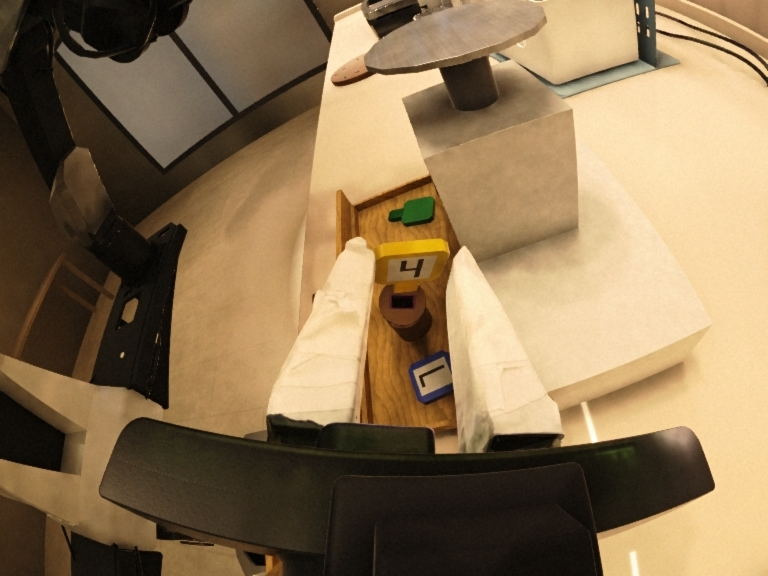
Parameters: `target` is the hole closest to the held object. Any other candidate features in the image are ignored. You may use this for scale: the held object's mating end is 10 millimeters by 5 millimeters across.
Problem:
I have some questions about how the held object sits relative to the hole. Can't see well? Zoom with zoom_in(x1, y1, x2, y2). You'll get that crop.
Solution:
zoom_in(360, 230, 460, 330)
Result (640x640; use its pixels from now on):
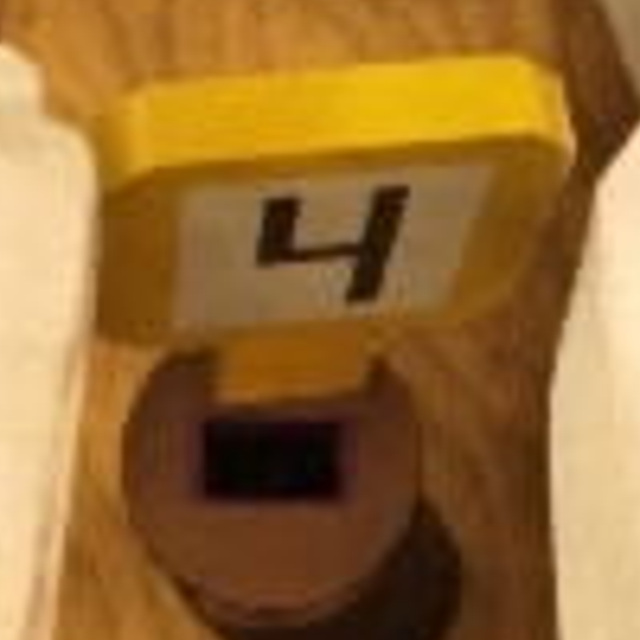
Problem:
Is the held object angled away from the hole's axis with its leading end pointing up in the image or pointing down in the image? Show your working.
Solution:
Leading end at (282, 377)
30 mm back along its center line: (324, 183)
If it were straight, that would be at (289, 286)
The difference has a component of 105.9 px up in the image
At about 17.44 px/mm, that's 105.9 / 17.44 = 6.1 mm
Its rear end leans asin(6.1 / 30) = 12° that way, so its leading end points down in the image
Answer: down
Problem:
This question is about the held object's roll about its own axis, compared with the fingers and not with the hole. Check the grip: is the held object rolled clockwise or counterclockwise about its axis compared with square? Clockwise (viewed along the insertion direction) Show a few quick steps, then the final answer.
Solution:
Across its leading end, its midline runs from (217, 384) to (346, 371)
Square in the fingers, that would run from (216, 374) to (347, 381)
So it's rolled about 10° counterclockwise
Answer: counterclockwise
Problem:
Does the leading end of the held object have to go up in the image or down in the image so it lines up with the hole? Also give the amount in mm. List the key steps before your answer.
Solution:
Leading end at (282, 377), hole at (271, 459)
Gap along the axis ≈ 27.0 mm
Pushed straight in, it lands at (277, 434)
Its miss has a component of 25.2 px up in the image
Scale that way ≈ 12.35 px/mm
Offset = 25.2 / 12.35 = 2.0 mm
Answer: down, 2.0 mm
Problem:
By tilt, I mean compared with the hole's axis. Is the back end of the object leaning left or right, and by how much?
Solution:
Right, 4°
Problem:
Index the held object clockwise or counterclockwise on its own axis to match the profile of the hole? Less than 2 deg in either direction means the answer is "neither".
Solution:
clockwise
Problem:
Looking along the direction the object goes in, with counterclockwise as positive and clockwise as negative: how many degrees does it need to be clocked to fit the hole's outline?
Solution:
-9°
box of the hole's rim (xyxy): [199, 418, 342, 500]
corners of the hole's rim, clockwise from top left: (202, 418), (342, 422), (340, 500), (199, 496)
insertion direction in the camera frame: [0.04, 0.17, 0.98]
